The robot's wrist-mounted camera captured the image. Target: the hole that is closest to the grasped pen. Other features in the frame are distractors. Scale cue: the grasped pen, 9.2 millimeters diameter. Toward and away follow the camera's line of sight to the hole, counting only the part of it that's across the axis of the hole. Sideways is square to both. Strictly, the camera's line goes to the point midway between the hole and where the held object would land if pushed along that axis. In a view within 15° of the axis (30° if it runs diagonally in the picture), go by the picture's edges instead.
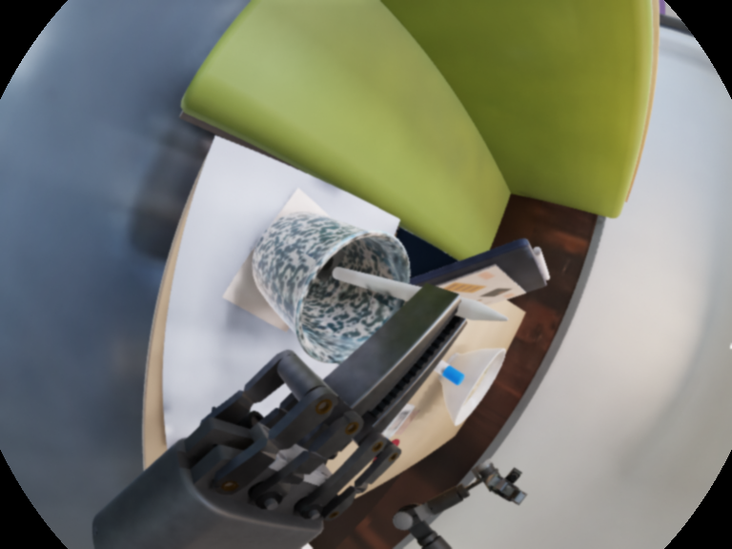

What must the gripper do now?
Swing the grasped pen's back end 9.2° down in the image and 9.2° away from the camera, pivoting on its leading end. Shift the grasped pen 2.6 mm up in the image and 7.8 mm towards the camera. Then slide it straight in.

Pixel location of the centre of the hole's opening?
(325, 262)

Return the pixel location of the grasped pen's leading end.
(336, 272)

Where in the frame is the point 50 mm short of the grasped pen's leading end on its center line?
(382, 285)

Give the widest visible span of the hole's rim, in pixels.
19 px

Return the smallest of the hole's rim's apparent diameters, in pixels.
14 px

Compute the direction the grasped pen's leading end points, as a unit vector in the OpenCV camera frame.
[-0.64, -0.16, 0.75]

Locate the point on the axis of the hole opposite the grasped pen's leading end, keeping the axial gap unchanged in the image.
(331, 265)

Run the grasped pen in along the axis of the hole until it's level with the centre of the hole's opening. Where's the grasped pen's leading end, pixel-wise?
(330, 269)
